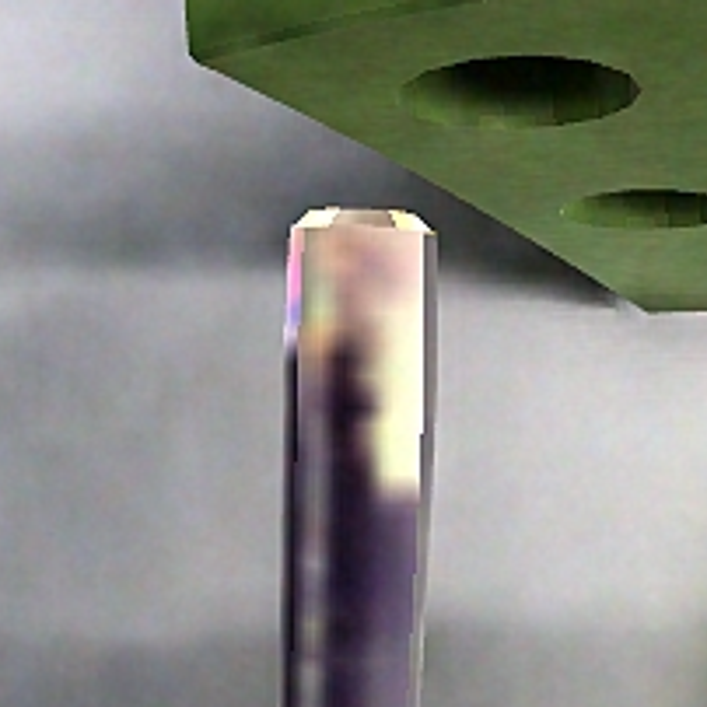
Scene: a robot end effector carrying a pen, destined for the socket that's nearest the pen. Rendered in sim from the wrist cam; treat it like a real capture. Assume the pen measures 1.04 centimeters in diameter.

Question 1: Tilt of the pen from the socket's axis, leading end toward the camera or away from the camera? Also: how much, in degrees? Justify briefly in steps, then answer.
If it were straight, the pen would be seen about 76° from end-on
It's seen about 84° from end-on
Its rear end leans 84 - 76 = 8° away from the camera, so its leading end points toward the camera
=> 8° toward
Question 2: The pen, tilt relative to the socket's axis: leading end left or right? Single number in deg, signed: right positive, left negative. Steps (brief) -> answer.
Leading end at (363, 214)
30 mm back along its center line: (350, 647)
If it were straight, that would be at (390, 657)
The difference has a component of 43.6 px left
At about 14.67 px/mm, that's 43.6 / 14.67 = 3.0 mm
Its rear end leans asin(3.0 / 30) = 6° that way, so its leading end points right
=> 6
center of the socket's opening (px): (518, 95)
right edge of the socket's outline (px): (640, 95)
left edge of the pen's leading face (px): (289, 213)
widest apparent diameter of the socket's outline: 245 px
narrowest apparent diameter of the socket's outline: 72 px
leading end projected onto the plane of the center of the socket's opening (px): (353, 99)
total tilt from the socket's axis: 9°
